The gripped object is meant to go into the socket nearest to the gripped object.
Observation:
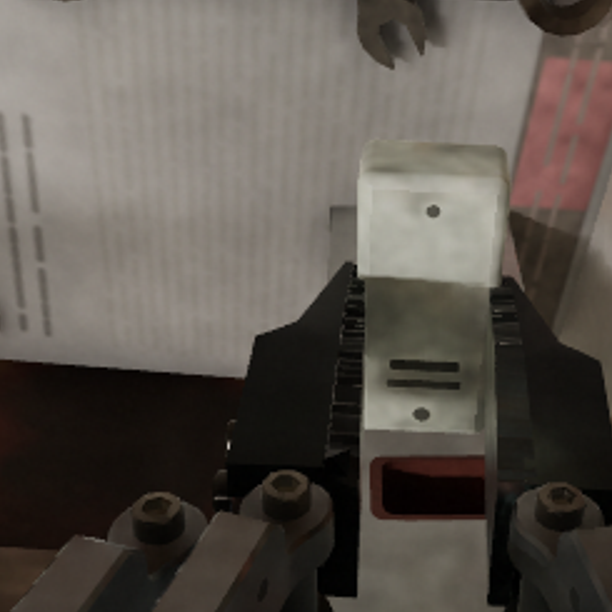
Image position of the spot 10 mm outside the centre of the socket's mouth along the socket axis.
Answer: (446, 448)

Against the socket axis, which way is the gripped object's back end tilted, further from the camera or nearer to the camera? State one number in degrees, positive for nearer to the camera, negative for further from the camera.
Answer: -0.6

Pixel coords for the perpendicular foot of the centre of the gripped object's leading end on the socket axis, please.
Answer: (450, 391)

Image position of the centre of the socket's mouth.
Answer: (443, 487)

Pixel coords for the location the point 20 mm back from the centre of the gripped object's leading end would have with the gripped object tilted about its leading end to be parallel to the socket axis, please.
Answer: (425, 316)

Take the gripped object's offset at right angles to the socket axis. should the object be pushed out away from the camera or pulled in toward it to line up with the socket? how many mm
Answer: pushed out away from the camera, 6.0 mm

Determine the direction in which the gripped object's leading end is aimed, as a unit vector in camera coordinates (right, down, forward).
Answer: [-0.04, 0.77, 0.64]

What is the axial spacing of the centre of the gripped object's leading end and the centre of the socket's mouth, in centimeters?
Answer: 2.36 cm

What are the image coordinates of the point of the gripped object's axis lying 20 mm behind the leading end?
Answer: (426, 316)

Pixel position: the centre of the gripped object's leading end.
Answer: (421, 411)

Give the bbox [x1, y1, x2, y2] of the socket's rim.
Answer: [381, 460, 508, 515]

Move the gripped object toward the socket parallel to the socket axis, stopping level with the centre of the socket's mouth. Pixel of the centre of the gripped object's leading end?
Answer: (416, 508)

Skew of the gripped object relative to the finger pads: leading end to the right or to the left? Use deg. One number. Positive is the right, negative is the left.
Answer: -0.2

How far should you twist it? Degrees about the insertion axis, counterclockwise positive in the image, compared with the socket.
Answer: +3.9

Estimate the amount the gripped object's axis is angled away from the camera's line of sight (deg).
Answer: 50.2 degrees

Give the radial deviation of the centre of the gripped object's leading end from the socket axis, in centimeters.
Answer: 0.77 cm
